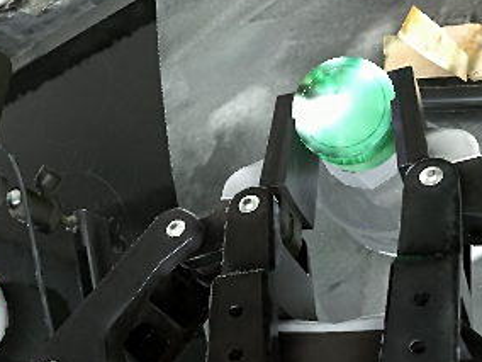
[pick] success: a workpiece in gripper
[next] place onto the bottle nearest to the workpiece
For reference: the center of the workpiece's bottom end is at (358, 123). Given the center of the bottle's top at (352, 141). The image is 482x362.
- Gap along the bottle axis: 7.9 mm
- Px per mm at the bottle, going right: 3.0
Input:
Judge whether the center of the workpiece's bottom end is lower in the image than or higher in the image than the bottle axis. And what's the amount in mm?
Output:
2.7 mm higher
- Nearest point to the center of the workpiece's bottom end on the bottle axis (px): (344, 133)
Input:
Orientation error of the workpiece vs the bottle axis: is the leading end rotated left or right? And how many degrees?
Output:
4 degrees left
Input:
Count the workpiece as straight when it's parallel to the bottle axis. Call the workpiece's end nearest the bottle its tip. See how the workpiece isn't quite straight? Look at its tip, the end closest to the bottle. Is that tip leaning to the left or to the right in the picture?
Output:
Left
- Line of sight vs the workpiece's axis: 20 degrees
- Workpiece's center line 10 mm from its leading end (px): (350, 115)
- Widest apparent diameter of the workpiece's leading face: 97 px
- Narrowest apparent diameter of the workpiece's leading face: 90 px
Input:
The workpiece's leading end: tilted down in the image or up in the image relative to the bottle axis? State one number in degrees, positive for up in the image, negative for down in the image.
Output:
7
